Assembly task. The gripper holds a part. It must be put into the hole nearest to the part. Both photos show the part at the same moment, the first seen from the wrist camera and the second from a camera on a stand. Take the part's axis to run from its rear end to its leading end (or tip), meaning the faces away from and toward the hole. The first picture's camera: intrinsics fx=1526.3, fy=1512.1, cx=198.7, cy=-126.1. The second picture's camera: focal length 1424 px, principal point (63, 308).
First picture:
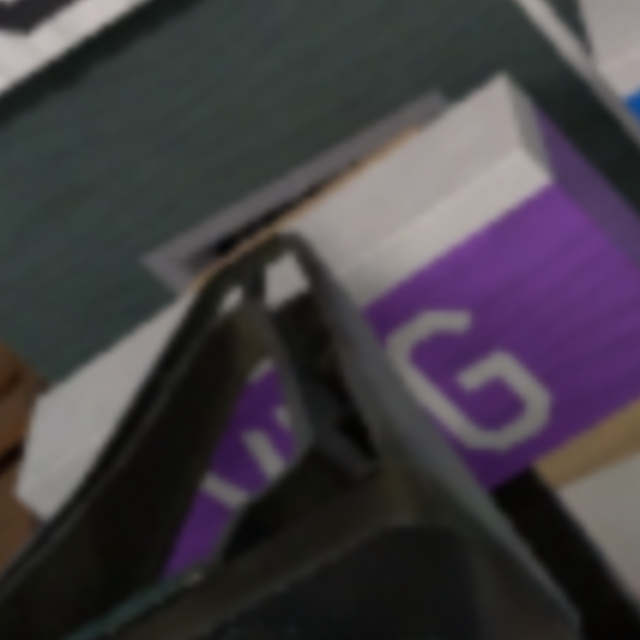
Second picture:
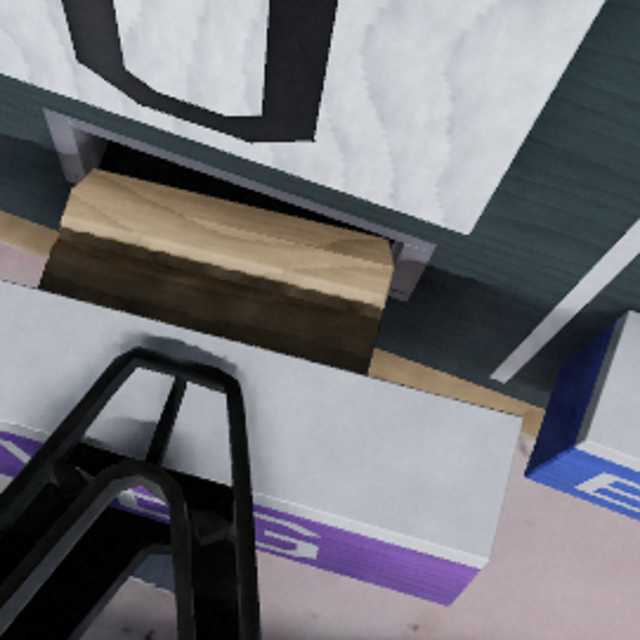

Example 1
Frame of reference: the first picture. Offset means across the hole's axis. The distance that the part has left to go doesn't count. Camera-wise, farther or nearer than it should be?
Nearer
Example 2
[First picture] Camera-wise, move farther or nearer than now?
Farther
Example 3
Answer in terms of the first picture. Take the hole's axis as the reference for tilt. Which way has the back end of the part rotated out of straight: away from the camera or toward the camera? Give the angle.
Toward the camera, 7°
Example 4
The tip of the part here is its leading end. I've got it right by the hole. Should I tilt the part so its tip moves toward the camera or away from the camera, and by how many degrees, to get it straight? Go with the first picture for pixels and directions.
Tip toward the camera, 7°
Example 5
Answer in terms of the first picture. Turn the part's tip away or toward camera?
toward
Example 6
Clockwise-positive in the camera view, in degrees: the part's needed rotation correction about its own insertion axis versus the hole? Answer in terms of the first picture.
3°
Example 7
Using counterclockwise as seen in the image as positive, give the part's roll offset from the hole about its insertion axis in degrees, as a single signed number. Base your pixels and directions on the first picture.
3
